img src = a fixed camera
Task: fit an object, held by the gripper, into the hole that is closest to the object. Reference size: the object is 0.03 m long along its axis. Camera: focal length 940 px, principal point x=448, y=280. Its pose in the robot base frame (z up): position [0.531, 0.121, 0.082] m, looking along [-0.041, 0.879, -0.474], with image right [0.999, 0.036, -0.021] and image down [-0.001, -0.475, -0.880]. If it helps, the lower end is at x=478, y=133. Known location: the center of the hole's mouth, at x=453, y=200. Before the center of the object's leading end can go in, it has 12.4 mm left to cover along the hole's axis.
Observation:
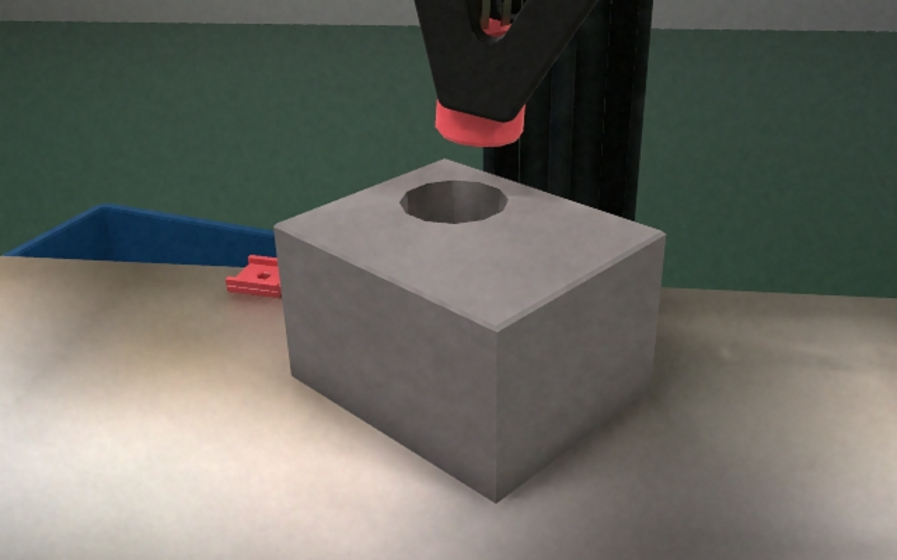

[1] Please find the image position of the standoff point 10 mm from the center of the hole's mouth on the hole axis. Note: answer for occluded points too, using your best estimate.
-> x=453, y=154
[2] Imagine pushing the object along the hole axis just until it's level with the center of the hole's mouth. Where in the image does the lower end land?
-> x=479, y=190
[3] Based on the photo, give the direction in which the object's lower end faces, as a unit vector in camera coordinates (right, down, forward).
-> [-0.05, 0.88, 0.47]
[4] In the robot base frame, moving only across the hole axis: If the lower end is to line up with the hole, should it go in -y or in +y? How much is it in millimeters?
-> -y, 5.2 mm
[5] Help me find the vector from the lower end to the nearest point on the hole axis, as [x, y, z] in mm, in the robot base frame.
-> [-5.1, -5.2, 0.0]
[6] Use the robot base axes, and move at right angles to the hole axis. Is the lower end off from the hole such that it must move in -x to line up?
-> Yes
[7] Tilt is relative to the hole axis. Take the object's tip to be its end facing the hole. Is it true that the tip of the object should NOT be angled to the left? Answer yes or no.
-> yes
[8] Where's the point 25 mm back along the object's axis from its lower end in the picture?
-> x=488, y=6
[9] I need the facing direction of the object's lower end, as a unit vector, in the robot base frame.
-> [-0.07, -0.01, -1.00]
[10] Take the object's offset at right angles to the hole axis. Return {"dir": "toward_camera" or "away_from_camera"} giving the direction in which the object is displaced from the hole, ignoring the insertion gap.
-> {"dir": "away_from_camera"}
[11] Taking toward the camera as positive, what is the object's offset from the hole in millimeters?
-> -5.1 mm
